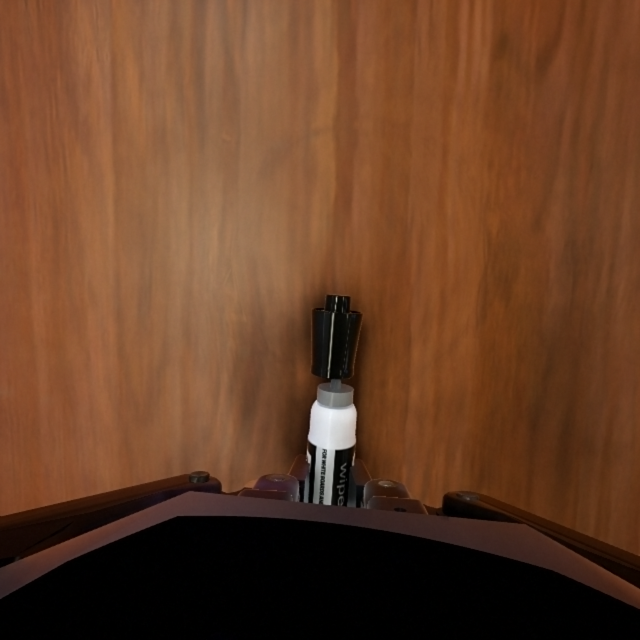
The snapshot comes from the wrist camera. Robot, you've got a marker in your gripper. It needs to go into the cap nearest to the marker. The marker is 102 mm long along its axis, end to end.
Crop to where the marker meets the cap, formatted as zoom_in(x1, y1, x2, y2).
zoom_in(250, 360, 420, 530)
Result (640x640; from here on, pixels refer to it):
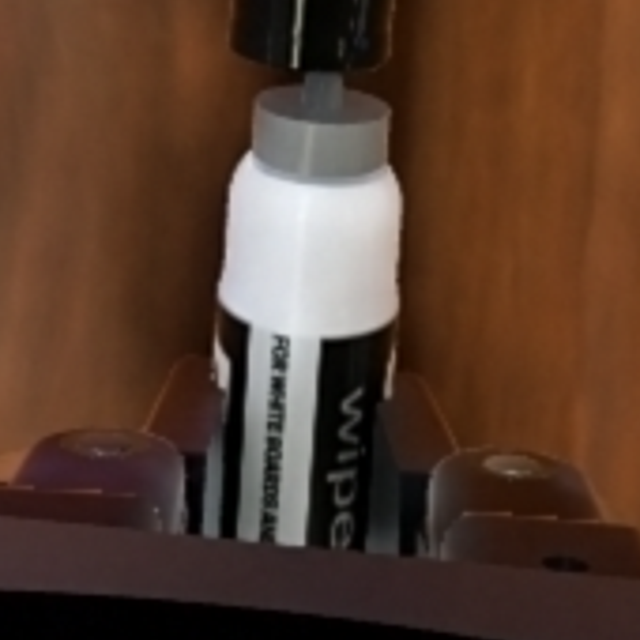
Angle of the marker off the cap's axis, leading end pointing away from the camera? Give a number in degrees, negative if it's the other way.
0
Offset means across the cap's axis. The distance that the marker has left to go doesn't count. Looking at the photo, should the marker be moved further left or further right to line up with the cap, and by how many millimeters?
Further left, 1.8 mm
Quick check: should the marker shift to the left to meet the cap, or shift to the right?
It should shift to the left.
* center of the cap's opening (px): [307, 51]
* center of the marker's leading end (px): [325, 65]
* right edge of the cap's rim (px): [382, 58]
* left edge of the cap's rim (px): [234, 44]
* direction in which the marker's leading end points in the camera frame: [0.07, -0.99, -0.10]
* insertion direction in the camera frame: [0.08, -0.99, -0.10]
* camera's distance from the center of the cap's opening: 13.0 cm
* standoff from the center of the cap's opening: 1.2 mm
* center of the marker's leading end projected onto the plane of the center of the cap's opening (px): [326, 54]
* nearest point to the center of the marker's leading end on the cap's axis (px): [306, 63]
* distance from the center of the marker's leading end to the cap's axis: 1.8 mm
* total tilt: 1°
